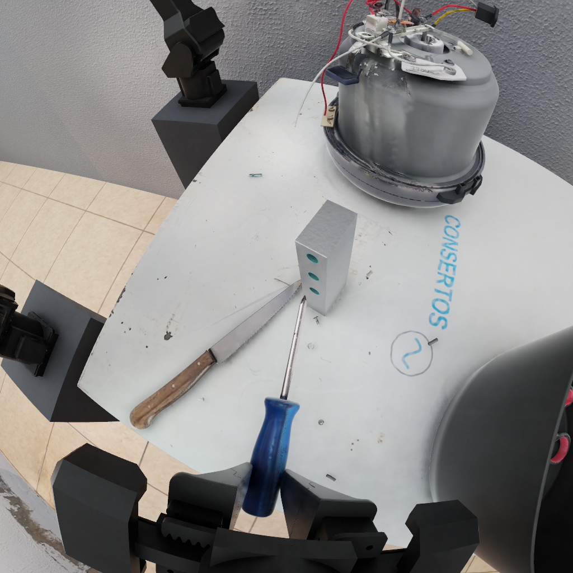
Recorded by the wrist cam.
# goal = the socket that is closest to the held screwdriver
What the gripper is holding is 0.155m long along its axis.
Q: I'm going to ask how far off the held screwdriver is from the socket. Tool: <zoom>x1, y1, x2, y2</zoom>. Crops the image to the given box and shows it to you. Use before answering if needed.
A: <zoom>250, 240, 350, 340</zoom>
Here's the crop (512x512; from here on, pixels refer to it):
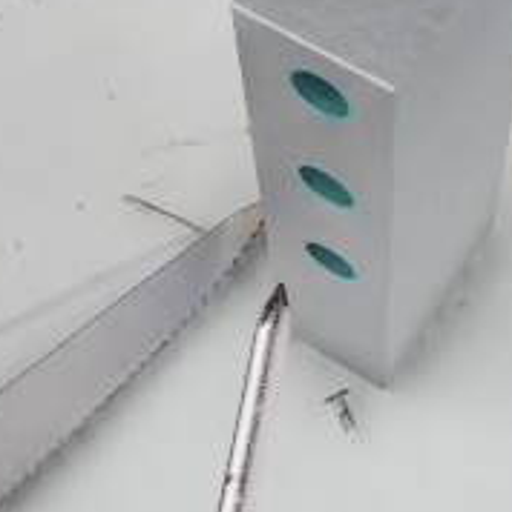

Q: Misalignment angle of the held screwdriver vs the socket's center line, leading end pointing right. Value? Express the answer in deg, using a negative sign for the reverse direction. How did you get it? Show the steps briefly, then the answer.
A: Leading end at [282, 284]
20 mm back along its center line: [251, 431]
If it were straight, that would be at [195, 405]
The difference has a component of 60.8 px right
At about 7.79 px/mm, that's 60.8 / 7.79 = 7.8 mm
Its rear end leans asin(7.8 / 20) = 23° that way, so its leading end points left
=> -23
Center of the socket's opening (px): [325, 186]
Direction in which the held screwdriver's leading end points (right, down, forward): [0.21, -0.94, 0.27]
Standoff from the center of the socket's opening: 14.8 mm
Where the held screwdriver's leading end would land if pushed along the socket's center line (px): [343, 198]
